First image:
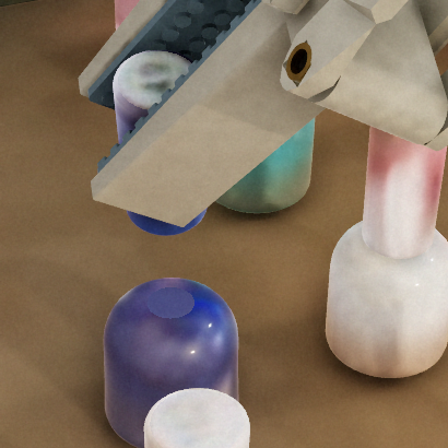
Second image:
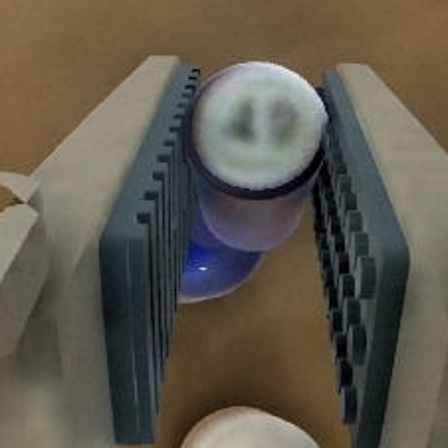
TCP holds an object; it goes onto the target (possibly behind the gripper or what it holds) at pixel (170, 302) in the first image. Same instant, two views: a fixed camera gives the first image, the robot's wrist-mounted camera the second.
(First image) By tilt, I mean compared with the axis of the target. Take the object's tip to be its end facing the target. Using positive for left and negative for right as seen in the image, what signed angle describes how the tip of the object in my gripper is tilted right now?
-2°
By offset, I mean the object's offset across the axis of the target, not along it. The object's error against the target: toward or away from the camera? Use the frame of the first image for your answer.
Away
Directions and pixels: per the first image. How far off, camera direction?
2 mm too far from the camera.
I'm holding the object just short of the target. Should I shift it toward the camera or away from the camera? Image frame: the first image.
I should shift it toward the camera.
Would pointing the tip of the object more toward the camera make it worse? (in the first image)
No
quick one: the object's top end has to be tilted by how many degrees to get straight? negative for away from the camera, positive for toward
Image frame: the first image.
-15°
